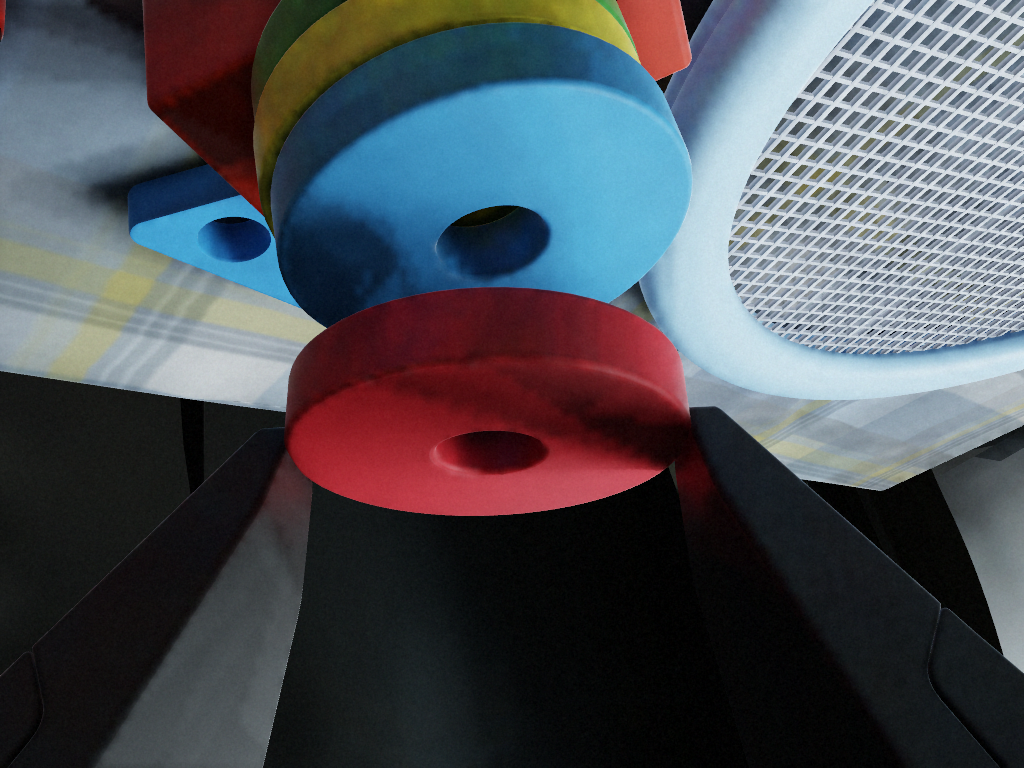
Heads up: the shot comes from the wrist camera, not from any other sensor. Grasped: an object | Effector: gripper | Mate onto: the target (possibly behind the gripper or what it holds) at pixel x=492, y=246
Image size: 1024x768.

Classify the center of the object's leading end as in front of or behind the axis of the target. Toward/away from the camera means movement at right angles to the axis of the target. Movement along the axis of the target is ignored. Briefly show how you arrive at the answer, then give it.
Leading end at [487, 390], target at [492, 246]
Gap along the axis ≈ 9.5 mm
Pushed straight on, it lands at [470, 320]
Its miss has a component of 66.0 px away from the viewer
Scale that way ≈ 5.0 px/mm
Offset = 66.0 / 5.0 = 13.2 mm
Answer: behind
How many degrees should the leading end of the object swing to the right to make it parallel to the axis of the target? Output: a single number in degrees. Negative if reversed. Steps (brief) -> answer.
Leading end at [487, 390]
10 mm back along its center line: [490, 472]
If it were straight, that would be at [507, 469]
The difference has a component of 16.9 px to the left
At about 9.2 px/mm, that's 16.9 / 9.2 = 1.8 mm
Its tail end leans asin(1.8 / 10) = 10° that way, so its leading end points to the right
Answer: -10
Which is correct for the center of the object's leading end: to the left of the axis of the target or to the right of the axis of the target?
left
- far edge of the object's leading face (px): [509, 460]
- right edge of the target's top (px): [696, 194]
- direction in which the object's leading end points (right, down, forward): [-0.04, -0.89, 0.45]
